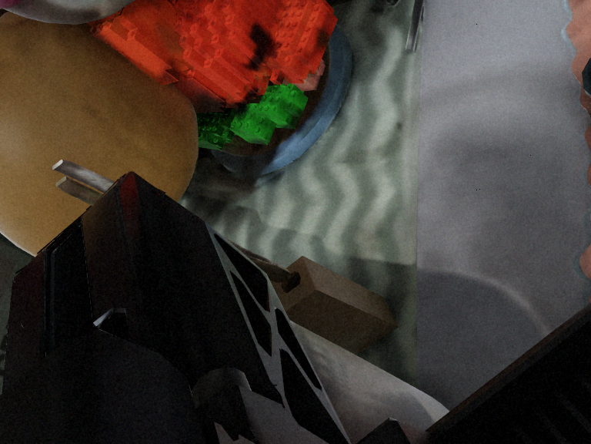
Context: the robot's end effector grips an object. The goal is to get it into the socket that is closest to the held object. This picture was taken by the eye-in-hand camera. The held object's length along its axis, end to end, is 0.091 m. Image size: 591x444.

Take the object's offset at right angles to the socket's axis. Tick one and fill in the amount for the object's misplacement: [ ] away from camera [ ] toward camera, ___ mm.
Away from camera, 2.1 mm

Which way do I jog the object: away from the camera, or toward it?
toward

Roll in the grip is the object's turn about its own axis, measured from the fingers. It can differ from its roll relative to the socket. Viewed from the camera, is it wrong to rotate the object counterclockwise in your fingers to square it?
No

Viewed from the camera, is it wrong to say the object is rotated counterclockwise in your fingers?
Yes

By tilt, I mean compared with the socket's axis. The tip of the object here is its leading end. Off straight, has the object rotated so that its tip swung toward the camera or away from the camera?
Away from the camera

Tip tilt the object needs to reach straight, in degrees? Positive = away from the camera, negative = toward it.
-12°
